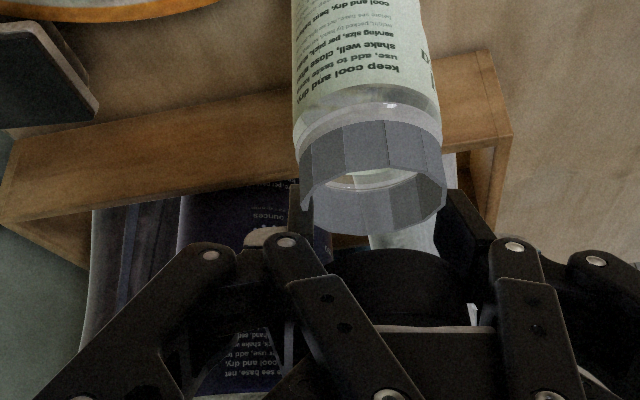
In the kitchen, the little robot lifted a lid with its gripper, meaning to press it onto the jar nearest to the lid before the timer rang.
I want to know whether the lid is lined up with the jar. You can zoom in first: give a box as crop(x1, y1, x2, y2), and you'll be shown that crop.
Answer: crop(240, 90, 510, 360)
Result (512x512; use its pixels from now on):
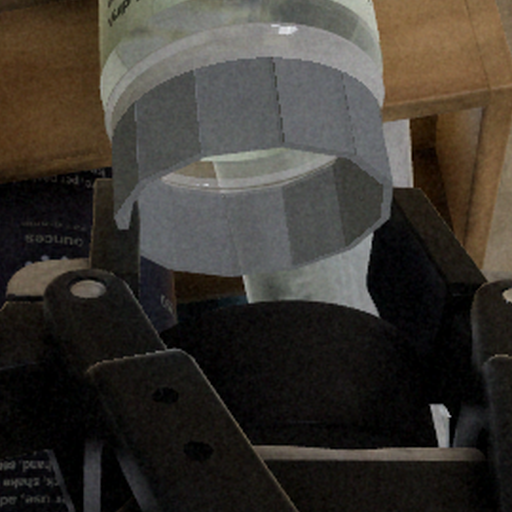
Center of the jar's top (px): (254, 217)
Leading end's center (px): (268, 385)
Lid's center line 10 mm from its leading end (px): (274, 441)
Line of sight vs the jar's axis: 62 deg
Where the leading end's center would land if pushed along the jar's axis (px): (255, 272)
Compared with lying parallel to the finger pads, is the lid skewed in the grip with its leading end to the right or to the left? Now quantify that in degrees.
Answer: 0 deg
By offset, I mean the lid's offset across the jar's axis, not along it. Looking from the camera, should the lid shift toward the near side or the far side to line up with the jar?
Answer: Near side
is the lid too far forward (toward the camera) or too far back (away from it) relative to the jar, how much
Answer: too far back, 20.3 mm
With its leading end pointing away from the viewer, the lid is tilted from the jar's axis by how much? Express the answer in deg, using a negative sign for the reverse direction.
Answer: 12
